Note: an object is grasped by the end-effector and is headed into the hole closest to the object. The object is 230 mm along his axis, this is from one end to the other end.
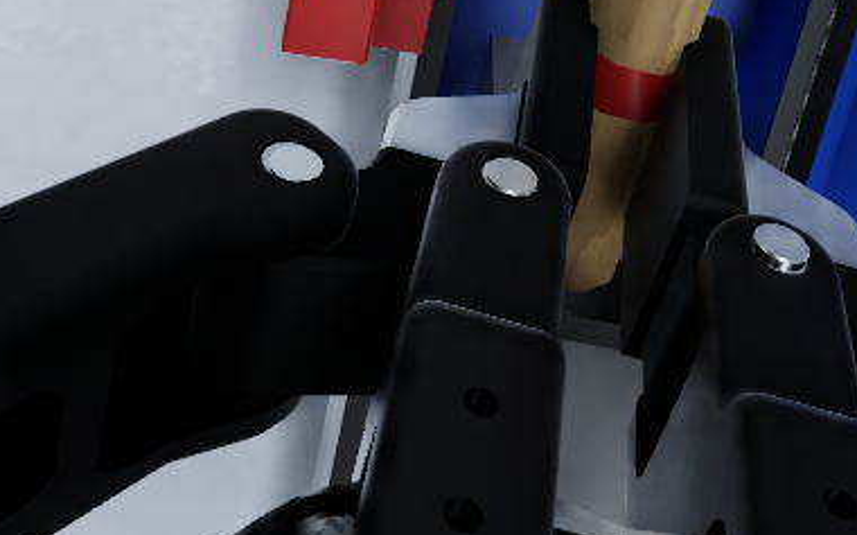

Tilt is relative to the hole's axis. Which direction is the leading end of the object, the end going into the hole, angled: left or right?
left

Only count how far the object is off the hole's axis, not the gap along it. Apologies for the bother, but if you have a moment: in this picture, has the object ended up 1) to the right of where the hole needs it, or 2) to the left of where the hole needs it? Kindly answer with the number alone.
2

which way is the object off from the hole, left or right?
left
